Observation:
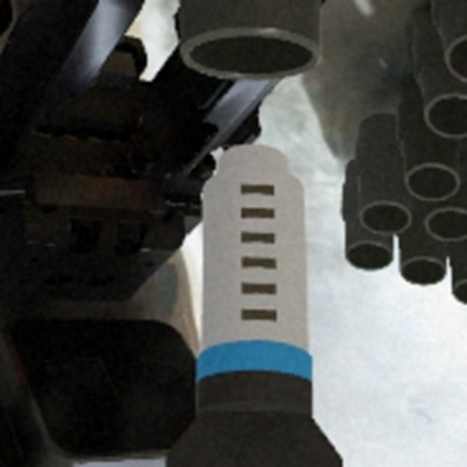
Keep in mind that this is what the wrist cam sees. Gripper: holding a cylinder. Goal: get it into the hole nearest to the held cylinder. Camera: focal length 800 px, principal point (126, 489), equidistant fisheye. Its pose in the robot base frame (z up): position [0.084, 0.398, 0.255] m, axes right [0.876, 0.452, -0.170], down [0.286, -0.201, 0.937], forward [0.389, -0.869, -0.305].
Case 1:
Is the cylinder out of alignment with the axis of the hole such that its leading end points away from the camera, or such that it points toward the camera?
Away
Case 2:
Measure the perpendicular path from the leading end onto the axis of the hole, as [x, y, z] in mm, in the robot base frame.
[-0.3, 0.4, 0.3]
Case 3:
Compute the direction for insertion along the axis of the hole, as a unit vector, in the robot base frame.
[-0.35, 0.36, -0.86]
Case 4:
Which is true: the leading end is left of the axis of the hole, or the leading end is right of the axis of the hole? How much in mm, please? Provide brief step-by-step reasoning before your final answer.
Leading end at (252, 161), hole at (251, 59)
Gap along the axis ≈ 15.9 mm
Pushed straight in, it lands at (251, 60)
Its miss has a component of 0.1 px right
Scale that way ≈ 6.77 px/mm
Offset = 0.1 / 6.77 = 0.0 mm
Answer: 0.0 mm
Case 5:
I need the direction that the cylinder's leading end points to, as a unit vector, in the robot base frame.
[-0.21, 0.12, -0.97]
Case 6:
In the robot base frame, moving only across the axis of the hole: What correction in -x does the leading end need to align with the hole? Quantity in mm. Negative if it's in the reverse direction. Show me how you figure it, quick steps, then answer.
Move right ≈ 0.0 mm, along [0.82, 0.57, -0.09]
Move away from the camera ≈ -0.6 mm, along [0.46, -0.74, -0.49]
x: 0.0 × 0.82 + -0.6 × 0.46 = -0.3 mm
Answer: 0.3
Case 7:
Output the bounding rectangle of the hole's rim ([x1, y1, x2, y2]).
[188, 37, 313, 78]
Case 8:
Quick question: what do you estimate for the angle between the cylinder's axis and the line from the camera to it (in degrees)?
60 deg
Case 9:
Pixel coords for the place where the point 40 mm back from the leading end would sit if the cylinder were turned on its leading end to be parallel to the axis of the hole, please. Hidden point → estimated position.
(250, 432)
